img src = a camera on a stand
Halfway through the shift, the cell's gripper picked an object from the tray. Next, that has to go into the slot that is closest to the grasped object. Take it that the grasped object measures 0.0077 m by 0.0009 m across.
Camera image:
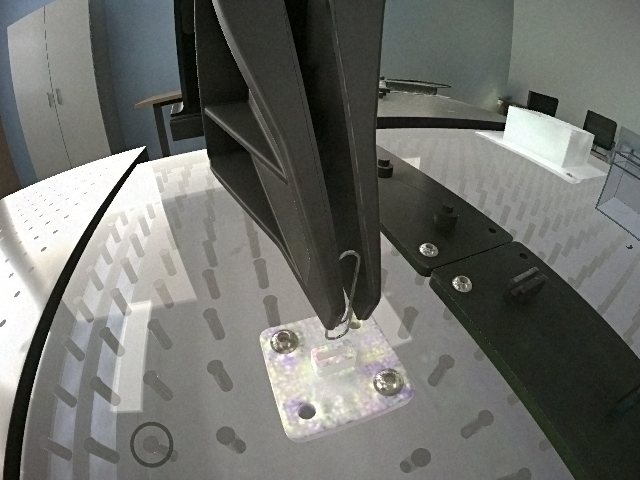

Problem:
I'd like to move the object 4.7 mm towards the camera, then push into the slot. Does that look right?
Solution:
Not yet. Tilt the object's upper end 3 degrees left and 3 degrees away from the camera, pivoting on its bottom. Then make that move, and slide it straight in.

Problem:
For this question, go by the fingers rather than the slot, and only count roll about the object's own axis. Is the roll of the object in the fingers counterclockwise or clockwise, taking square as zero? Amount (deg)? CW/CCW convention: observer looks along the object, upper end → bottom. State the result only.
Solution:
0 degrees

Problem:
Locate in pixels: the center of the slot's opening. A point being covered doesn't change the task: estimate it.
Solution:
[333, 352]

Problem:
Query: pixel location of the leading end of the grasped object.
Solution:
[335, 338]

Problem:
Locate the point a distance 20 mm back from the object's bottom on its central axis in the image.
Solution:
[343, 296]

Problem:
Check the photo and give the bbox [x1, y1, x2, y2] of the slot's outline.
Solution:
[316, 345, 350, 360]

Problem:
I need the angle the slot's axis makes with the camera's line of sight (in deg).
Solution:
31

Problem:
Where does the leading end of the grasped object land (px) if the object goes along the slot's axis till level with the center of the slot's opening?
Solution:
[335, 340]
